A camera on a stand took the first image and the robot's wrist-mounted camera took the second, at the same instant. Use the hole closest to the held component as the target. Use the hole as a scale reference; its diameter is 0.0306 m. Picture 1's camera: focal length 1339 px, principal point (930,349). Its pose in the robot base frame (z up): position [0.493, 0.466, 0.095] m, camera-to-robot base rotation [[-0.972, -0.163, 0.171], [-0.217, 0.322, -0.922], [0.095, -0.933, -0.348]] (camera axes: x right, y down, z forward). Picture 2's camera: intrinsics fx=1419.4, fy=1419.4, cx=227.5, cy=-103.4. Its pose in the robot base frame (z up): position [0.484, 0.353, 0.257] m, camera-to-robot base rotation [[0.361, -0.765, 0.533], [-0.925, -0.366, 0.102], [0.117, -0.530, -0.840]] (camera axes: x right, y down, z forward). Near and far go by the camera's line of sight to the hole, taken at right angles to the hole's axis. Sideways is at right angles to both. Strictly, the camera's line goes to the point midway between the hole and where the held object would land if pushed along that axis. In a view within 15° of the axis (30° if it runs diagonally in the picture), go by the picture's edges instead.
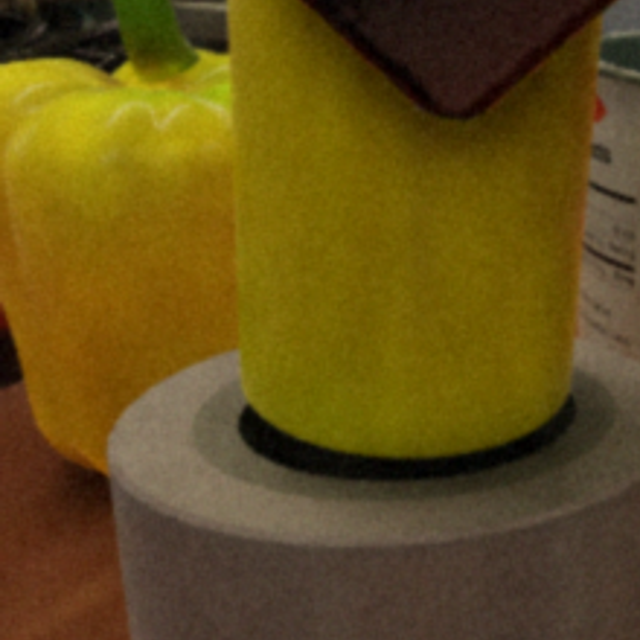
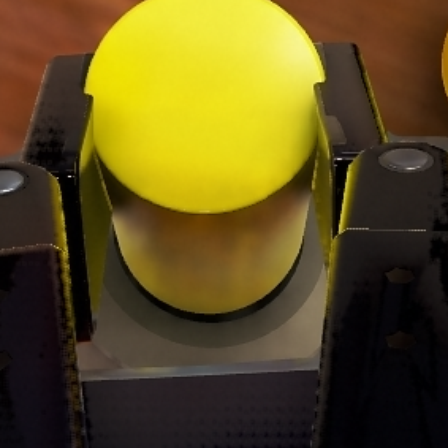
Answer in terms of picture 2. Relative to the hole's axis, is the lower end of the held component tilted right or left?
Right
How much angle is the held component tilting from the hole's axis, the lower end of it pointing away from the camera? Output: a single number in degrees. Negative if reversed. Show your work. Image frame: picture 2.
Lower end at (210,218)
50 mm back along its center line: (205,114)
If it were straight, that would be at (252,85)
The difference has a component of 40.0 px towards the camera
At about 7.22 px/mm, that's 40.0 / 7.22 = 5.5 mm
Its tail end leans asin(5.5 / 50) = 6° that way, so its lower end points away from the camera
Final answer: 6
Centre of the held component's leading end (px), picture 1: (412,377)
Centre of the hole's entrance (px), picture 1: (414,410)
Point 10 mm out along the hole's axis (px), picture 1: (410,313)
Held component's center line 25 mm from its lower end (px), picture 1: (418,130)
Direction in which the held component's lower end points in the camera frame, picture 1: [-0.19, 0.88, 0.44]
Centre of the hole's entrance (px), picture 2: (209,226)
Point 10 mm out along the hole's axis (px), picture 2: (216,204)
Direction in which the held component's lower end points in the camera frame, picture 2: [0.00, 0.46, 0.89]
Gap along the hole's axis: 3.6 mm
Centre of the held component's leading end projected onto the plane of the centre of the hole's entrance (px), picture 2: (208,226)
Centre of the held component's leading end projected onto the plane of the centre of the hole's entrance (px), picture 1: (413,411)
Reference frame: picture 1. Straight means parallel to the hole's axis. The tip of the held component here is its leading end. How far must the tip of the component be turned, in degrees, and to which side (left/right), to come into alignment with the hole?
3 degrees, right
